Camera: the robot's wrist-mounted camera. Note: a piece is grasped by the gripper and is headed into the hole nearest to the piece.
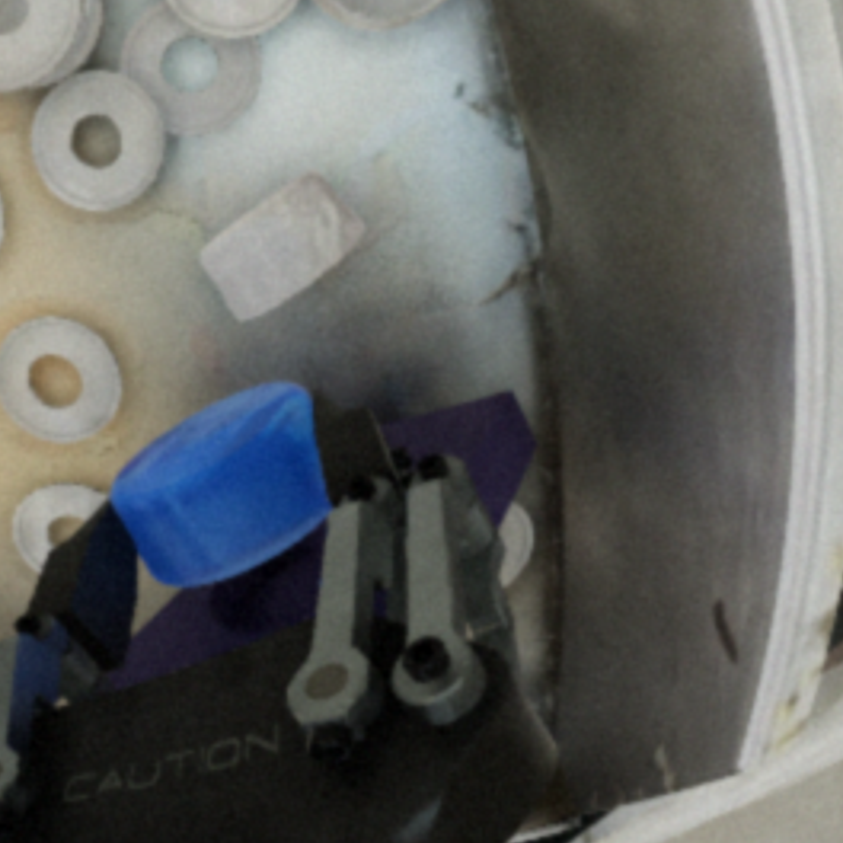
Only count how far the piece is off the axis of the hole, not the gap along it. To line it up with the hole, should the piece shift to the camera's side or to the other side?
the other side
